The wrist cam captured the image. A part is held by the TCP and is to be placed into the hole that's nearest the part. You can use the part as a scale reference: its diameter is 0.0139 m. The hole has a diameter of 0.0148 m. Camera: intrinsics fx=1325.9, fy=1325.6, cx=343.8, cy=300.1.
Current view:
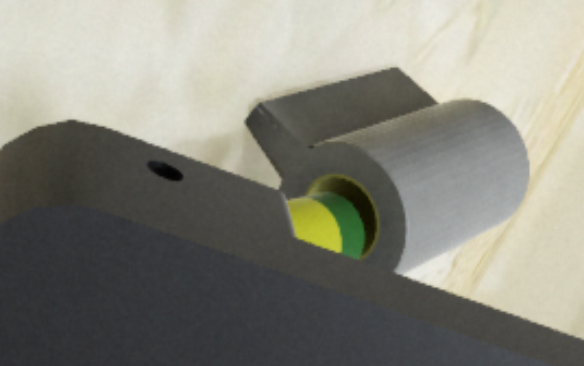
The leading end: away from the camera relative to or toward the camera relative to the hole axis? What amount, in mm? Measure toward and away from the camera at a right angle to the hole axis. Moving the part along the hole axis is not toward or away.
toward, 1.8 mm
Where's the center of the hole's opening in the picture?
[339, 219]
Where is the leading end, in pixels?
[330, 233]
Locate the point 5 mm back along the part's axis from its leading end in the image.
[314, 237]
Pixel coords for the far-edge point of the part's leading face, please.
[299, 246]
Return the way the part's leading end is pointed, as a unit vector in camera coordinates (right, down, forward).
[0.54, -0.19, 0.82]
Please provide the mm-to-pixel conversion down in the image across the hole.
5.8
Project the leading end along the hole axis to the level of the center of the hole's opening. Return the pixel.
[350, 224]
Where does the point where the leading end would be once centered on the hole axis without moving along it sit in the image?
[319, 228]
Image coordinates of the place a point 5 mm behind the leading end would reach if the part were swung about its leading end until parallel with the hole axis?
[314, 240]
